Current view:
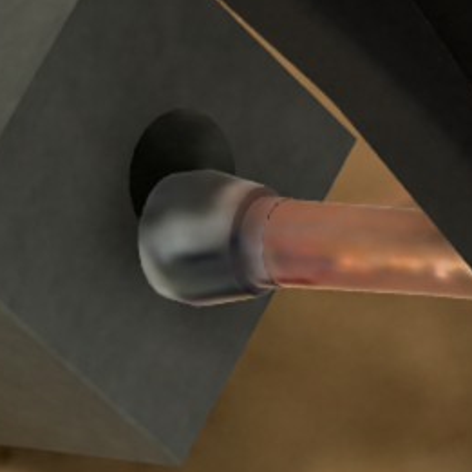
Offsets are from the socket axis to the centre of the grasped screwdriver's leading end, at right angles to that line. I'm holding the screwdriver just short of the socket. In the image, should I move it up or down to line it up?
up
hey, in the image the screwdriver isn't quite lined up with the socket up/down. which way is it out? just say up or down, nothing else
down
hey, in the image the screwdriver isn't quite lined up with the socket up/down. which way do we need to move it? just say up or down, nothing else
up
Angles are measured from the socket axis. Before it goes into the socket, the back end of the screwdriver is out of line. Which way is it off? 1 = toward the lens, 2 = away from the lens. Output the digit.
2
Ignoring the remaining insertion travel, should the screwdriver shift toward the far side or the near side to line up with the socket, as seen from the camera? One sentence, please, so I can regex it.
It should shift toward the far side.
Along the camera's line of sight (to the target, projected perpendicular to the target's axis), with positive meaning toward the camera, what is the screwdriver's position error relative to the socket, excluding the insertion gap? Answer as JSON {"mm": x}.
{"mm": 6}
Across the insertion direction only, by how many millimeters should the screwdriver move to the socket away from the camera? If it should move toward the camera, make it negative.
+6 mm
